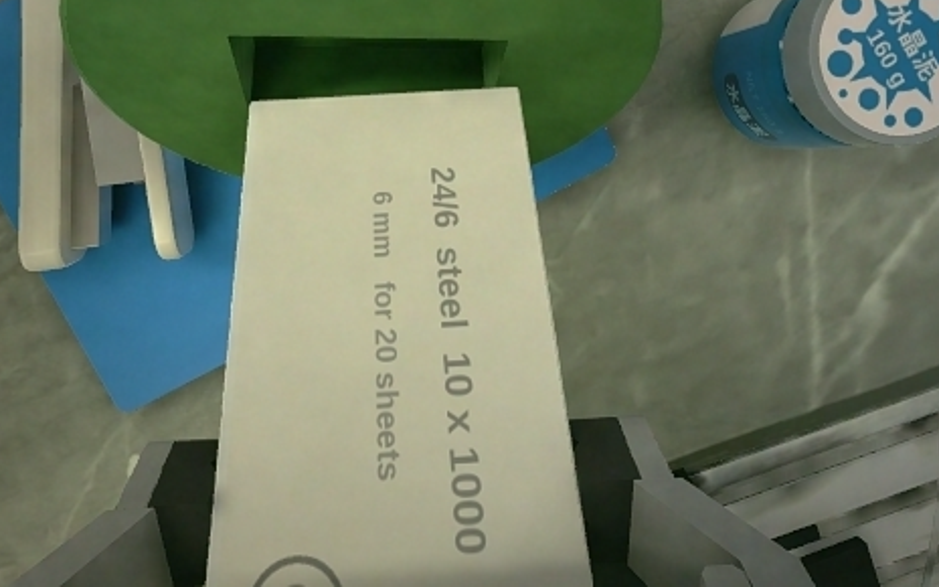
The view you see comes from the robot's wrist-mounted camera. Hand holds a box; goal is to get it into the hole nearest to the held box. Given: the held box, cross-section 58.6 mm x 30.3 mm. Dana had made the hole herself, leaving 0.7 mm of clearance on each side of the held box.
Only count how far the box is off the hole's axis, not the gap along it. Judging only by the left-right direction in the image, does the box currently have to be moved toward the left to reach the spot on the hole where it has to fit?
Yes
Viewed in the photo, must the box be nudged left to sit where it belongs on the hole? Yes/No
Yes
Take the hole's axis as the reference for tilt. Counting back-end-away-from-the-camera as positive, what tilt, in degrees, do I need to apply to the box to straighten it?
6 degrees
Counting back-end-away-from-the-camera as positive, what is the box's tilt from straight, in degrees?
-6 degrees
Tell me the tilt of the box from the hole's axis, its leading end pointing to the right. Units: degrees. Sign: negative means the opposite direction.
-1
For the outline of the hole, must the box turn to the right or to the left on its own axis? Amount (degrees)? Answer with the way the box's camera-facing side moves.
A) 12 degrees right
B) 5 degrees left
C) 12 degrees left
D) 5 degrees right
D
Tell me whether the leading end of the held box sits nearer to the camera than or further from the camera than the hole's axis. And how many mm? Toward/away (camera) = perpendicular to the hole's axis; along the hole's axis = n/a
further, 6.7 mm
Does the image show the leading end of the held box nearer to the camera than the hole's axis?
no
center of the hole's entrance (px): (369, 79)
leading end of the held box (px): (388, 133)
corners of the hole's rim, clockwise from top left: (227, 35), (508, 40), (487, 115), (249, 113)
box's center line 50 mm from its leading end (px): (395, 337)
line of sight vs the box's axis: 55 degrees
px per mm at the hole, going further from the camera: 2.4
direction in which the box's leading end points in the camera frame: [-0.05, -0.85, 0.52]
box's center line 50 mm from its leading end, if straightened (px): (391, 345)
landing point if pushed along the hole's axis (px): (388, 94)
